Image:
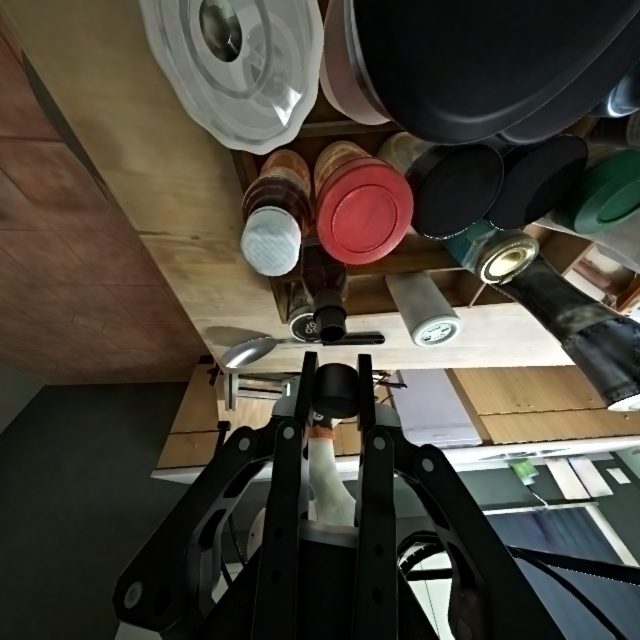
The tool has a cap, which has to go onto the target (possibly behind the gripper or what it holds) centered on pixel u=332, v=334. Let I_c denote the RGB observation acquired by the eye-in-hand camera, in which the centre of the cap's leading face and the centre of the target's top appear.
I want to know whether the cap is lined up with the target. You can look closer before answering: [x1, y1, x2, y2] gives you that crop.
[250, 300, 410, 460]
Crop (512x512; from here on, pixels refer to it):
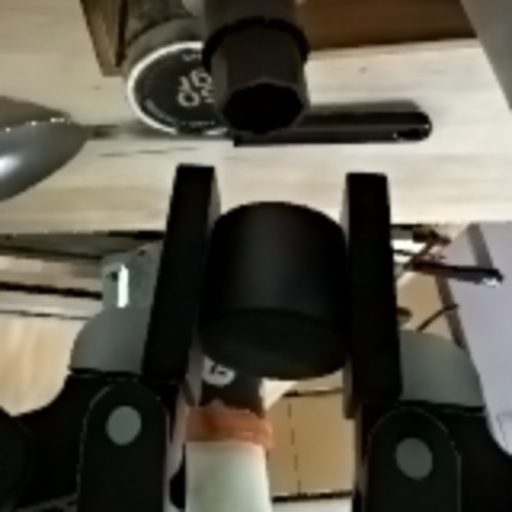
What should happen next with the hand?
Swing the cap's tail end 9 deg to the right and 5 deg away from the viewer, pivoting on its leading end. Then guide it straight on.
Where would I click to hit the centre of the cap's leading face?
[278, 242]
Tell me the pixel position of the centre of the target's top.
[263, 109]
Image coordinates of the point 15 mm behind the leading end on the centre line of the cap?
[274, 319]
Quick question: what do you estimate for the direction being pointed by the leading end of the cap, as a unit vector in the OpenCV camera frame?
[0.11, -0.68, 0.72]
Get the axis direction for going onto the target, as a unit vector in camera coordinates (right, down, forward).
[-0.06, -0.74, 0.68]
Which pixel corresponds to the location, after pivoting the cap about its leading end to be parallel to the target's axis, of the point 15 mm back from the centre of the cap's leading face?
[288, 322]
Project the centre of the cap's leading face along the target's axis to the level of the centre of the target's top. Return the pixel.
[262, 108]
